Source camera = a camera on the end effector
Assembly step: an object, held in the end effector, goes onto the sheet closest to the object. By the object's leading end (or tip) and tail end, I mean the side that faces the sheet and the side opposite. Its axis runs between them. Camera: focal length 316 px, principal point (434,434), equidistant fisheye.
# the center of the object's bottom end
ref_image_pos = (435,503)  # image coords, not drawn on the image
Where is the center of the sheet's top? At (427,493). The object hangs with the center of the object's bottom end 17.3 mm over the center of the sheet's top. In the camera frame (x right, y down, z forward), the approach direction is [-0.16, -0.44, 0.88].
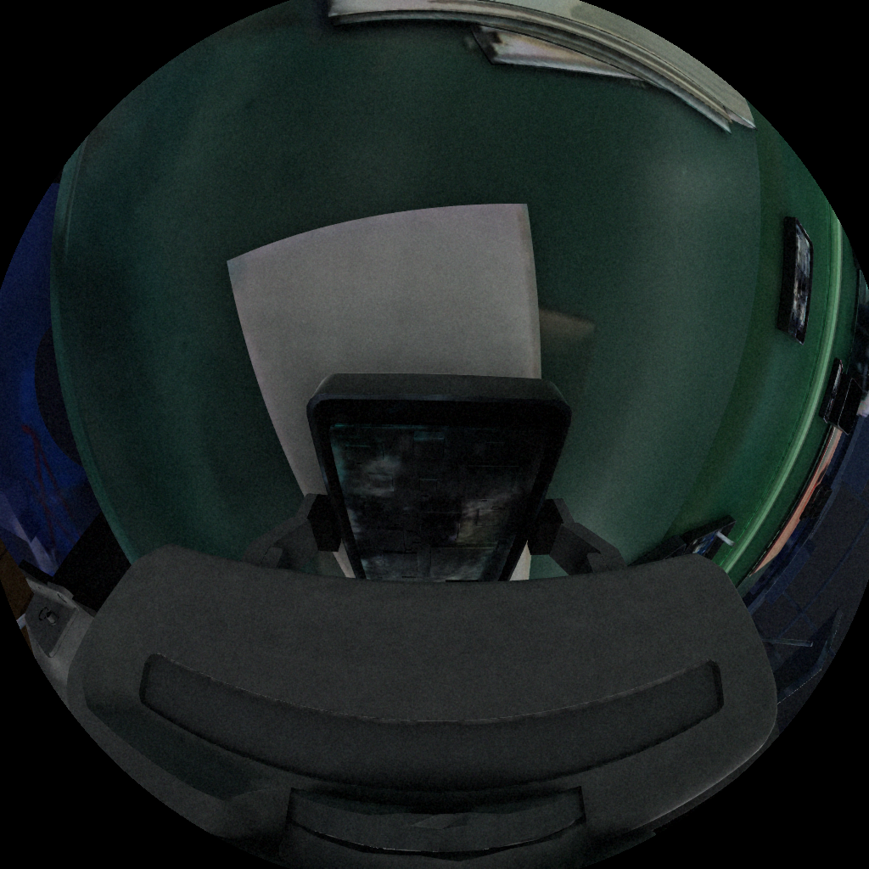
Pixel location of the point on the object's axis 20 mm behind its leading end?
(435,542)
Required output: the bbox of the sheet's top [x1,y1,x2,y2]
[225, 203, 528, 631]
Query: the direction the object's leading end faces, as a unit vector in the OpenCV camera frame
[0.01, -0.60, 0.80]
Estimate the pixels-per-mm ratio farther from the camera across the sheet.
1.6
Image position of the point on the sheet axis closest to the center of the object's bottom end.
(432,517)
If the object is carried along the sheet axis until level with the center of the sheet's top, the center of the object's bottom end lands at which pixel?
(429,480)
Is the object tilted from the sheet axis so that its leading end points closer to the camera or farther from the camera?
Closer
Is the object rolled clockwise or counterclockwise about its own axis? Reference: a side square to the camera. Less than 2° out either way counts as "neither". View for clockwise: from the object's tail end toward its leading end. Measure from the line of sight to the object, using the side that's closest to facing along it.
neither
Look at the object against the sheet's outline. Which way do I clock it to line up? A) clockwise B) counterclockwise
B
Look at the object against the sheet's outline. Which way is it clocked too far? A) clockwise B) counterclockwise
A
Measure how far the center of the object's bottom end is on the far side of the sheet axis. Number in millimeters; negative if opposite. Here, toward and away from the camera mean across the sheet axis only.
-8
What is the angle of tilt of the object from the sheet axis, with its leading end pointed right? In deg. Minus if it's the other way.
11
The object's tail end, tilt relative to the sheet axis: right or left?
Left
